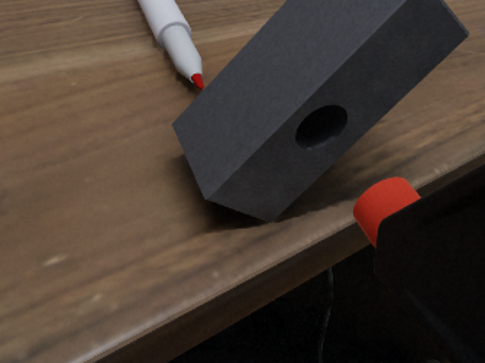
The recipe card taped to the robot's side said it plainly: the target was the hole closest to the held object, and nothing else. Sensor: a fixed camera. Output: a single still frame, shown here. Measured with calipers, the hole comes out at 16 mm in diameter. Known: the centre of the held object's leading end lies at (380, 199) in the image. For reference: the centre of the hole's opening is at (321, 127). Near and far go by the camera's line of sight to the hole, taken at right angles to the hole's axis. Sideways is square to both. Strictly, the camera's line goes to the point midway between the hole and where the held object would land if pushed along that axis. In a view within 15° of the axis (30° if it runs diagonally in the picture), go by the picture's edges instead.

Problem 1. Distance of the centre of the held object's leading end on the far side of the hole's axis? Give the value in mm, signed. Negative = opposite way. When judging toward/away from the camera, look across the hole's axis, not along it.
-1
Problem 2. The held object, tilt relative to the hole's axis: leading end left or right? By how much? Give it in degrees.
Right, 1 degree
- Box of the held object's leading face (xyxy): [352, 176, 407, 220]
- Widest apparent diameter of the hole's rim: 59 px
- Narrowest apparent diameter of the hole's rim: 35 px
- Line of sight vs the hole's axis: 54 degrees
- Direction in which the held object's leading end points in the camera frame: [-0.34, -0.57, 0.75]
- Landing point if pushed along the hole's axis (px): (322, 125)
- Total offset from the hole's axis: 1 mm
